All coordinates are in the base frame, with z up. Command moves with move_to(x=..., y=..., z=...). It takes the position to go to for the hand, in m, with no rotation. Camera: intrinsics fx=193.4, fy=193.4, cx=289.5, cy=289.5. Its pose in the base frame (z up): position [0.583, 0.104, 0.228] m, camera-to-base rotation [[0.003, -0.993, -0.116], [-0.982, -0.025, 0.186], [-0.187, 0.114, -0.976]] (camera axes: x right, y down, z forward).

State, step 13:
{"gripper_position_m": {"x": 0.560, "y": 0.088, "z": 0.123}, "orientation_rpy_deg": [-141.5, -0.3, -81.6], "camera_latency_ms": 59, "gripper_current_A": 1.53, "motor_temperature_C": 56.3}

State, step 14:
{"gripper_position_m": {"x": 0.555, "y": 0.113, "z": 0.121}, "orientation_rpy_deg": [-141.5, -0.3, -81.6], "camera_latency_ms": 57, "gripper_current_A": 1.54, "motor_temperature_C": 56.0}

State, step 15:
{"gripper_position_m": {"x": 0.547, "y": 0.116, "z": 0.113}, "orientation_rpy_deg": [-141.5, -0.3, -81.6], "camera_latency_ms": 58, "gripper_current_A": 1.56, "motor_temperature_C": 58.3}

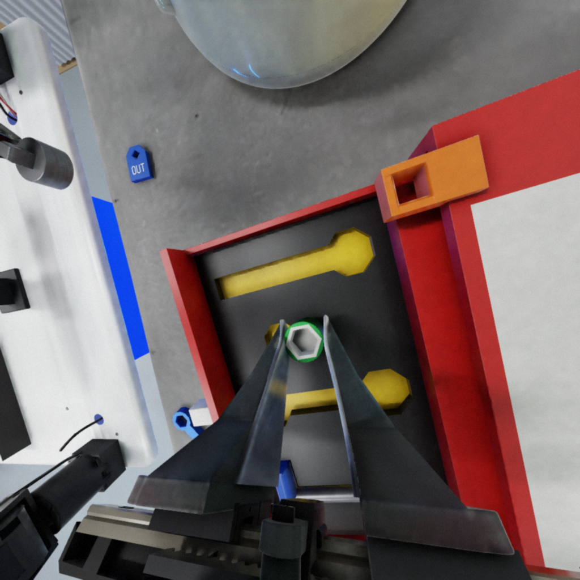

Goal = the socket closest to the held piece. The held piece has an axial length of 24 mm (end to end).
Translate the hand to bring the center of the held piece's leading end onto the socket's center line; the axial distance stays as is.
move_to(x=0.540, y=0.135, z=0.113)
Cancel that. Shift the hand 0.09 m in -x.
move_to(x=0.457, y=0.116, z=0.113)
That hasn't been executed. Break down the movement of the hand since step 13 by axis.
{"x": -0.013, "y": 0.028, "z": -0.010}
